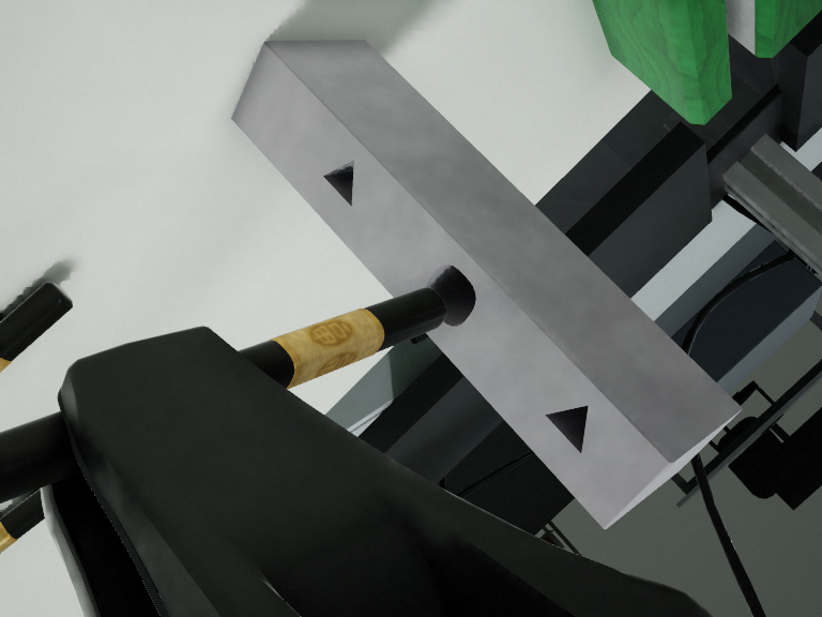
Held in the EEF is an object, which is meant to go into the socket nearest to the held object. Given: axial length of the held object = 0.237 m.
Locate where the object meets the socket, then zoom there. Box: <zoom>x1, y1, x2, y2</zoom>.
<zoom>330, 170, 550, 390</zoom>
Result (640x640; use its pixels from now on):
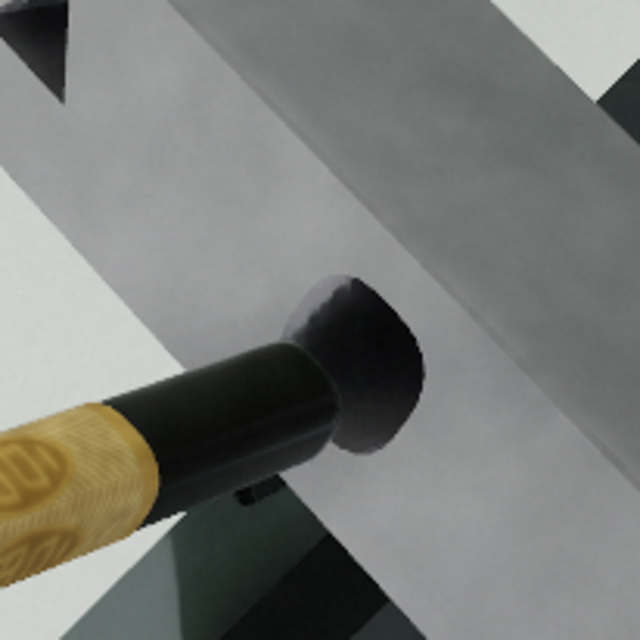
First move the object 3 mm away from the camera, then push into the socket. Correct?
Yes. It's already straight, so go ahead.
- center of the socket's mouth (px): (349, 364)
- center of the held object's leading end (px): (298, 398)
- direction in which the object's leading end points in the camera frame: [0.62, -0.22, 0.75]
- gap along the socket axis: 9 mm
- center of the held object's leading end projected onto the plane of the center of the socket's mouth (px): (386, 368)
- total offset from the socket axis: 3 mm
